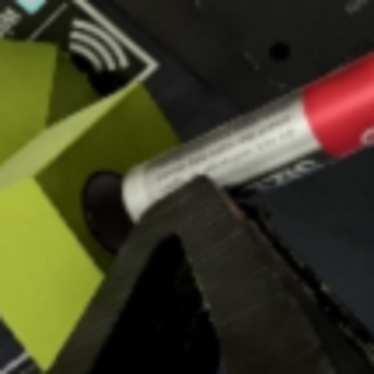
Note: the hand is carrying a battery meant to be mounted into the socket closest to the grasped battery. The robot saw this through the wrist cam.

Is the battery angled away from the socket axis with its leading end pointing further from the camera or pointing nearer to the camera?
Nearer
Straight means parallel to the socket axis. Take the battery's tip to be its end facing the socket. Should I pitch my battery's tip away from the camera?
Yes.
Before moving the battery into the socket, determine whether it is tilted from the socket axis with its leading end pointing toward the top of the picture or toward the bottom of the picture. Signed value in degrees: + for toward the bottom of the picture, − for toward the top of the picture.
0
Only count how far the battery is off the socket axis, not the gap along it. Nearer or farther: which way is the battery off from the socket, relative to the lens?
Farther
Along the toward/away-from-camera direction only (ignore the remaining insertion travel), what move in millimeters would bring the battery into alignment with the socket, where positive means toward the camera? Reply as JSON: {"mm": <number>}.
{"mm": 3.0}
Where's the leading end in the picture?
x=145, y=201
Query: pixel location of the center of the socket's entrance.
x=115, y=213
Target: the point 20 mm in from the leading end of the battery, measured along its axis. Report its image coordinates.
x=257, y=152
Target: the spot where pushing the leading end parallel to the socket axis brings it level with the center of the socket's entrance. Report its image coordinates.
x=128, y=208
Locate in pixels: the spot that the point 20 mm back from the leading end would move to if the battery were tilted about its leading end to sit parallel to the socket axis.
x=255, y=154
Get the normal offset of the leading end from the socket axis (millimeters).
3.0 mm
